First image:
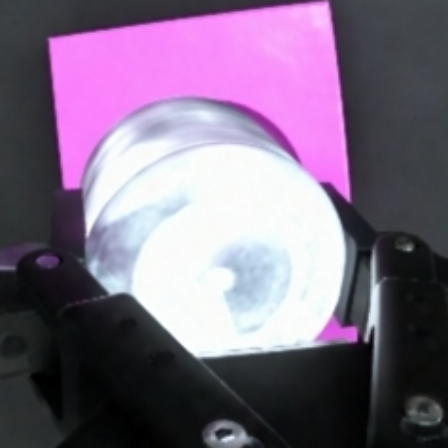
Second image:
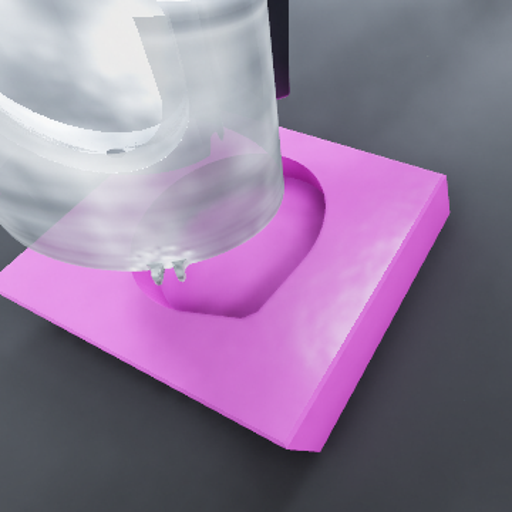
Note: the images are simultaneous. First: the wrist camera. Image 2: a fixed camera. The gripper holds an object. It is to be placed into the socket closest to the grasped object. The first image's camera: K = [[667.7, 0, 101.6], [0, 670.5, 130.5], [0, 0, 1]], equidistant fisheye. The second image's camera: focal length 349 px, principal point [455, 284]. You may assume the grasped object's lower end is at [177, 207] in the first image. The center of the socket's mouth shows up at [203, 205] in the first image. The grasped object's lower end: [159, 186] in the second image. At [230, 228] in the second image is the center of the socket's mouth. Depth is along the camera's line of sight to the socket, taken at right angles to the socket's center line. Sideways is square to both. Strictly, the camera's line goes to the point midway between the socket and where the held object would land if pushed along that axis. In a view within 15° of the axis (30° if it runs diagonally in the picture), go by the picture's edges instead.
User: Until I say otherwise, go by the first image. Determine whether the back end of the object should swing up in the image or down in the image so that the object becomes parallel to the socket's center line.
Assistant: Up
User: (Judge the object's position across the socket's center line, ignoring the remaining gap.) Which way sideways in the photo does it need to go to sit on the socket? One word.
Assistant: right
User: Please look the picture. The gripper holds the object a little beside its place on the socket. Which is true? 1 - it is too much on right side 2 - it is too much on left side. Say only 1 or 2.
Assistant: 2
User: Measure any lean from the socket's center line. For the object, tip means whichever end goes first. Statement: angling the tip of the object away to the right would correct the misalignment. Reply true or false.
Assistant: true
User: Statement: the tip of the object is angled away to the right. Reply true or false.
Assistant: false
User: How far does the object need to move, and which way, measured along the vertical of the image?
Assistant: 2.2 mm toward the bottom
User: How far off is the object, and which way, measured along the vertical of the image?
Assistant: 2.2 mm toward the top
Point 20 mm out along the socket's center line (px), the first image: [194, 214]
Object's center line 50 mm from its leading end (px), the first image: [212, 289]
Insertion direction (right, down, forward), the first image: [0.28, -0.02, 0.96]
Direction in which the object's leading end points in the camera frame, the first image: [-0.04, -0.24, 0.97]
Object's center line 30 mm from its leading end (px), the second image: [105, 63]
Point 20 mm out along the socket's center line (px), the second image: [183, 183]
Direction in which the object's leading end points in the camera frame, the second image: [-0.30, 0.57, 0.76]
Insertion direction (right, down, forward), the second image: [0.05, 0.46, 0.89]
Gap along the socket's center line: 21.9 mm
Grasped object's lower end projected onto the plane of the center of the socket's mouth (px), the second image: [215, 235]
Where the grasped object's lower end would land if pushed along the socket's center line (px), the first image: [189, 197]
